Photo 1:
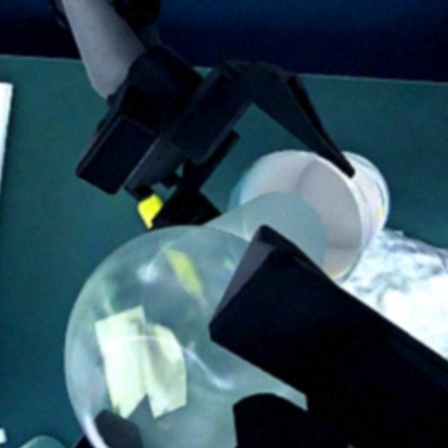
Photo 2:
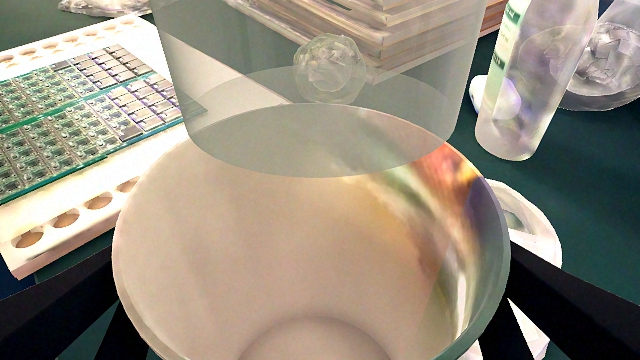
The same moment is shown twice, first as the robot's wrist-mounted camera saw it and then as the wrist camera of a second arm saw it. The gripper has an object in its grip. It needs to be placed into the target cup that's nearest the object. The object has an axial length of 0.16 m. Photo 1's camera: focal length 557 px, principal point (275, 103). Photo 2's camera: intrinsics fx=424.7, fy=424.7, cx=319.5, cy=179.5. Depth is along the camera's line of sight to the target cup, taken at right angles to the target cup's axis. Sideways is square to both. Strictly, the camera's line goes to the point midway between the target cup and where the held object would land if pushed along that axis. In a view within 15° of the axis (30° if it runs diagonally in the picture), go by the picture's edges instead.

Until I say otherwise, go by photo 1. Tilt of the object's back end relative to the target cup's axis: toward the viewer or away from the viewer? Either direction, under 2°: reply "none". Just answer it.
toward
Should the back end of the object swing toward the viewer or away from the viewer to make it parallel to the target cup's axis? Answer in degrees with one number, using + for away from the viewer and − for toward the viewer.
4
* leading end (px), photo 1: (279, 238)
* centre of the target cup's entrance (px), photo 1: (291, 225)
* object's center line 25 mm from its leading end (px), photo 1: (268, 252)
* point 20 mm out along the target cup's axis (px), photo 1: (280, 230)
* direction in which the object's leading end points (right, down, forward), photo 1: [0.22, -0.05, 0.97]
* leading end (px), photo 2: (320, 106)
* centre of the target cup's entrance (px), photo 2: (312, 204)
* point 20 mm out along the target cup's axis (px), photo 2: (311, 134)
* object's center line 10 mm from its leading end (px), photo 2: (319, 56)
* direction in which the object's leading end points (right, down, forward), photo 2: [0.01, 0.84, 0.55]
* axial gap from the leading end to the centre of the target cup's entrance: 24.6 mm
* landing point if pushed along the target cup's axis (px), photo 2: (320, 195)
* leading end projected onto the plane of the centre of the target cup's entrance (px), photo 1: (293, 231)
